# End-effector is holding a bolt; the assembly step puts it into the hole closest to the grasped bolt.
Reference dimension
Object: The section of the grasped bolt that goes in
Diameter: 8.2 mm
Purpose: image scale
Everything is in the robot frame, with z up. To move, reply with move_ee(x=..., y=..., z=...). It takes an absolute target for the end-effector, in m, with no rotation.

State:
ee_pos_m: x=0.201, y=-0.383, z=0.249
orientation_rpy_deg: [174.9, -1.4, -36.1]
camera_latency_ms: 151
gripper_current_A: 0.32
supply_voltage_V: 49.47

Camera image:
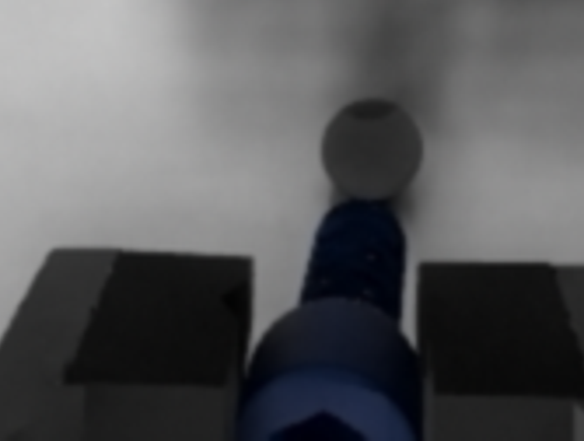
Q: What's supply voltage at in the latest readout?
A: 49.47 V
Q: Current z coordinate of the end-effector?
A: 0.249
